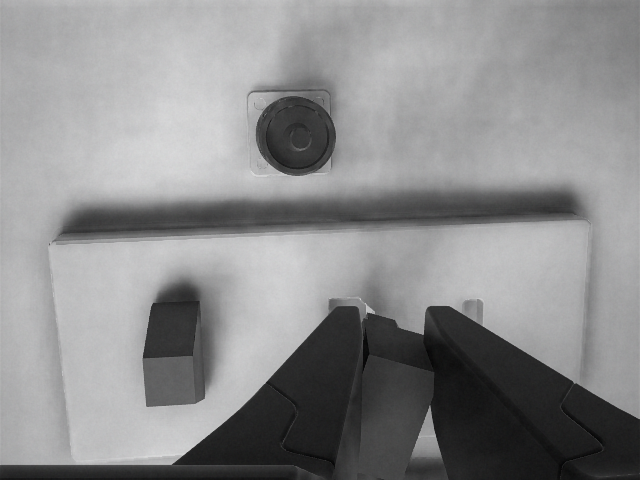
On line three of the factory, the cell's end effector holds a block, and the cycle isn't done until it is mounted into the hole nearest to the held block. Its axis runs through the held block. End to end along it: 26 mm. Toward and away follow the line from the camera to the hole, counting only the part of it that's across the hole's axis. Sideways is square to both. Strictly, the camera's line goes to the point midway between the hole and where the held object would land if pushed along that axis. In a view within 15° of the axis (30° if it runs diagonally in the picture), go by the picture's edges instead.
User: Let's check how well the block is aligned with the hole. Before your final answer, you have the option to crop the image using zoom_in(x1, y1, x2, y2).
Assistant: zoom_in(270, 230, 510, 470)
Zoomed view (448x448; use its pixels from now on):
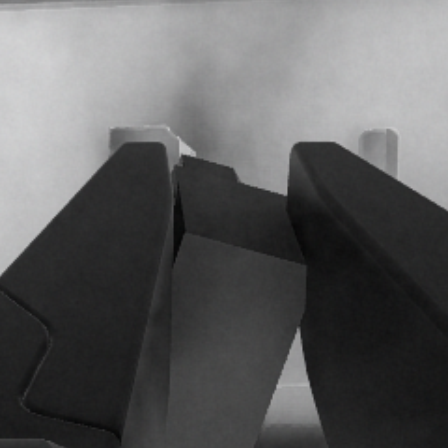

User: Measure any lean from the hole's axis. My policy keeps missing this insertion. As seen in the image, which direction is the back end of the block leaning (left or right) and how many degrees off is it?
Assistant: Left, 7 degrees

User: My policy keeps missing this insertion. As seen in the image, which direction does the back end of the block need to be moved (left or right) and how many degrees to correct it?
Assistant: Right, 7 degrees

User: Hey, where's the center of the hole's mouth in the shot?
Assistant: (150, 200)

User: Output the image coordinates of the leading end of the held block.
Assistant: (193, 231)

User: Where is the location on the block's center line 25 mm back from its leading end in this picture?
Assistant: (214, 350)

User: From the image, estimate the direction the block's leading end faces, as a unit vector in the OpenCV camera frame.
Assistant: [0.01, -0.24, 0.97]

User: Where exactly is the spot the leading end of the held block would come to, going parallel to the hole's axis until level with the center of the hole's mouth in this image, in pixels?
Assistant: (177, 198)
